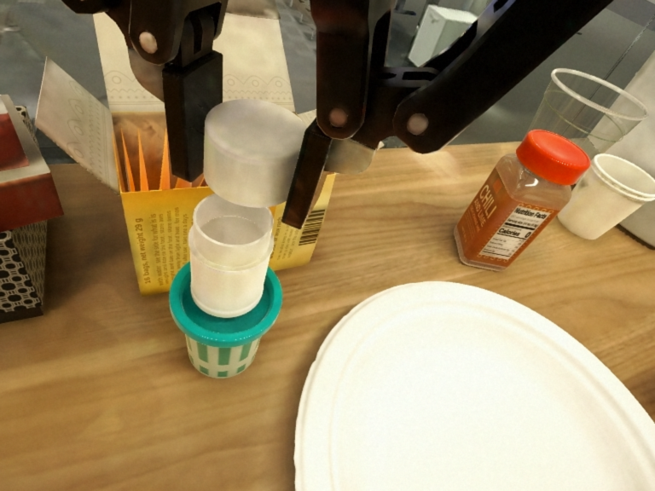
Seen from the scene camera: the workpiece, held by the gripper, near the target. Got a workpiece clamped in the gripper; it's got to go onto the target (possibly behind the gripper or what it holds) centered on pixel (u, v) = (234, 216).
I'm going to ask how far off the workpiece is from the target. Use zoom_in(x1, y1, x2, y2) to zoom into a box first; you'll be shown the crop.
zoom_in(130, 40, 360, 270)
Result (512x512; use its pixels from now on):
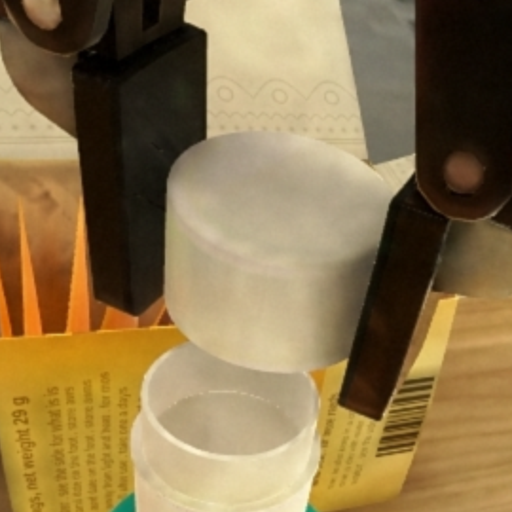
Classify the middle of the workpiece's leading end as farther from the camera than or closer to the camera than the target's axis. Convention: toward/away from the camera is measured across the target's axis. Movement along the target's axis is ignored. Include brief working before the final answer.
Bottom at (274, 300), target at (232, 393)
Gap along the axis ≈ 19.6 mm
Pushed straight on, it lands at (263, 389)
Its miss has a component of 6.6 px farther from the camera
Scale that way ≈ 4.07 px/mm
Offset = 6.6 / 4.07 = 1.6 mm
Answer: farther
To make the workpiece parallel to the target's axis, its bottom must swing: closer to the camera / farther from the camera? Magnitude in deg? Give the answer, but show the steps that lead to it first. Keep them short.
Bottom at (274, 300)
20 mm back along its center line: (288, 187)
If it were straight, that would be at (287, 186)
The difference has a component of 1.2 px closer to the camera
At about 3.85 px/mm, that's 1.2 / 3.85 = 0.3 mm
Its rear end leans asin(0.3 / 20) = 1° that way, so its bottom points farther from the camera
Answer: 1° closer
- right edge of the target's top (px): (320, 402)
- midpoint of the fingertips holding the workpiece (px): (264, 334)
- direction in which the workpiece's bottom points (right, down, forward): [-0.24, 0.65, 0.72]
